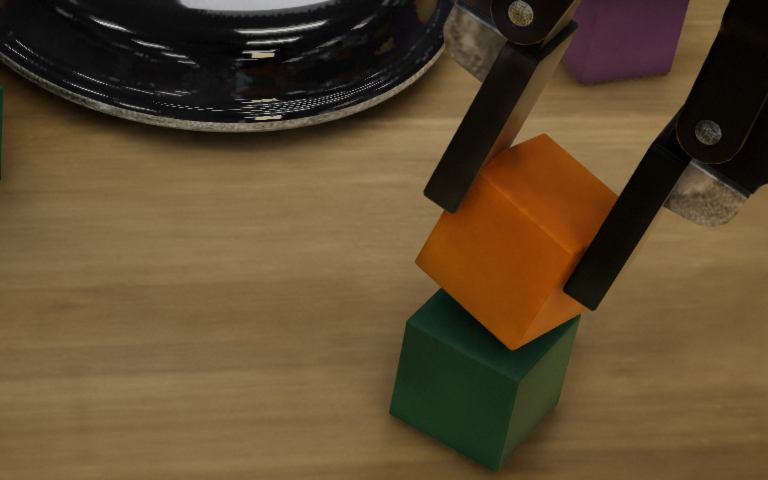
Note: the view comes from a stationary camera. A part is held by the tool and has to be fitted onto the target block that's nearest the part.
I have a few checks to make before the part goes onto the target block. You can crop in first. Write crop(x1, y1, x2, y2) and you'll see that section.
crop(380, 180, 680, 480)
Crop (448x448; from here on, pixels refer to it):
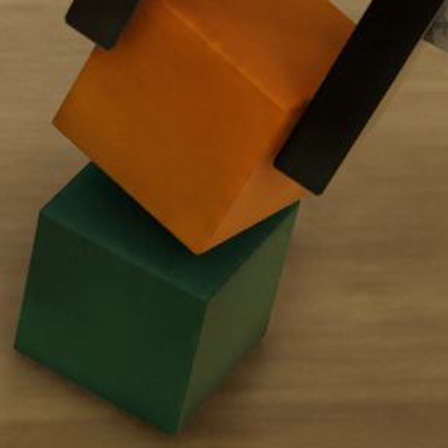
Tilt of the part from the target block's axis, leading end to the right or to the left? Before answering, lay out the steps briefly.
Leading end at (177, 161)
20 mm back along its center line: (247, 48)
If it were straight, that would be at (204, 42)
The difference has a component of 42.6 px to the right
At about 7.99 px/mm, that's 42.6 / 7.99 = 5.3 mm
Its back end leans asin(5.3 / 20) = 15° that way, so its leading end points to the left
Answer: Left
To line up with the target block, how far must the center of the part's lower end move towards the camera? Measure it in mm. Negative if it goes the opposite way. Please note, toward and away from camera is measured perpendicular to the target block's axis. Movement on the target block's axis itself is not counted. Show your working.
Leading end at (177, 161), target block at (171, 203)
Gap along the axis ≈ 5.3 mm
Pushed straight on, it lands at (171, 191)
Its miss has a component of 11.1 px further from the camera
Scale that way ≈ 5.05 px/mm
Offset = 11.1 / 5.05 = 2.2 mm
Answer: +2.2
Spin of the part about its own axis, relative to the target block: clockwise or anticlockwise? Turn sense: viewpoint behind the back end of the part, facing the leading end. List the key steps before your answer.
Across its leading end, its midline runs from (105, 96) to (251, 227)
Matched to the target block, that would run from (98, 101) to (258, 223)
So it's rolled about 8° clockwise
Answer: Clockwise
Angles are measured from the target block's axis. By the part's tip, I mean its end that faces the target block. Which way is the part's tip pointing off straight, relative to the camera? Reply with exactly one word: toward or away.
toward
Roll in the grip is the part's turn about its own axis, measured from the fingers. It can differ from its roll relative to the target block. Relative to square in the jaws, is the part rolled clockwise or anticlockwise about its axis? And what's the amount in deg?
Clockwise, 13 deg
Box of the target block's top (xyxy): [36, 111, 304, 301]
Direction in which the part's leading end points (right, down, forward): [-0.41, 0.72, 0.56]
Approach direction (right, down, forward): [-0.14, 0.76, 0.64]
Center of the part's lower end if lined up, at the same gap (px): (178, 173)
